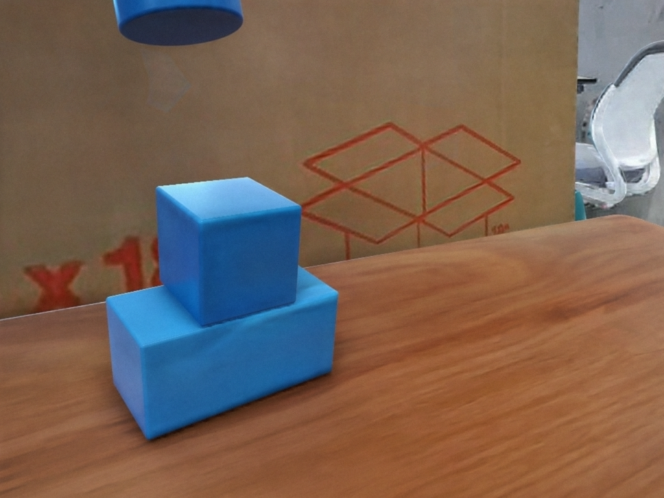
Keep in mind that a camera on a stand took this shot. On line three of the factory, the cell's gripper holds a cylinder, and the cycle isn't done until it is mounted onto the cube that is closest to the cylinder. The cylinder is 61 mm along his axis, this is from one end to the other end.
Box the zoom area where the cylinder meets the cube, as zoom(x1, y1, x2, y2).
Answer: zoom(80, 0, 430, 350)
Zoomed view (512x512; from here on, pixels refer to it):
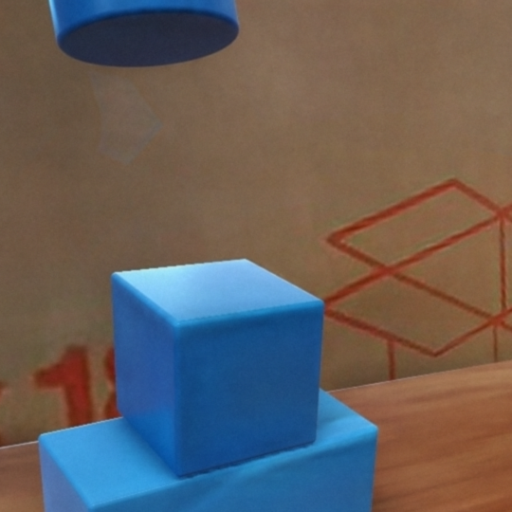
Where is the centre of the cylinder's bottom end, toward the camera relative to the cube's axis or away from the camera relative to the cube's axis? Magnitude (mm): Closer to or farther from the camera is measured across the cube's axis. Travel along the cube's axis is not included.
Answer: Away, 5.9 mm
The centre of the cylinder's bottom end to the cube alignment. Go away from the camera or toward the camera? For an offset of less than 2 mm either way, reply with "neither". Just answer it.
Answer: Toward
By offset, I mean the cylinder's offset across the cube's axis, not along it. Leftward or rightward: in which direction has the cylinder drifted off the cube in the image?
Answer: Leftward
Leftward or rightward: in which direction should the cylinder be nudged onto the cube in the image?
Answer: Rightward
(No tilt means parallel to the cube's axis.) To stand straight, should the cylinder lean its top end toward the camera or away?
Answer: toward
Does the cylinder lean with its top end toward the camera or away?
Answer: away
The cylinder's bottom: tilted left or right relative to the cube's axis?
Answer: Right
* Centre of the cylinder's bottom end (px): (151, 42)
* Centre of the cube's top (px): (215, 286)
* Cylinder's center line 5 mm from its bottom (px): (146, 11)
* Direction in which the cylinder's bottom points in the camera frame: [0.14, 0.98, 0.11]
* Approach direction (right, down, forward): [-0.08, 0.92, 0.38]
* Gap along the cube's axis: 40.6 mm
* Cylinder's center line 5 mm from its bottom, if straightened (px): (150, 10)
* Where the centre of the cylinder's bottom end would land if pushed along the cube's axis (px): (156, 275)
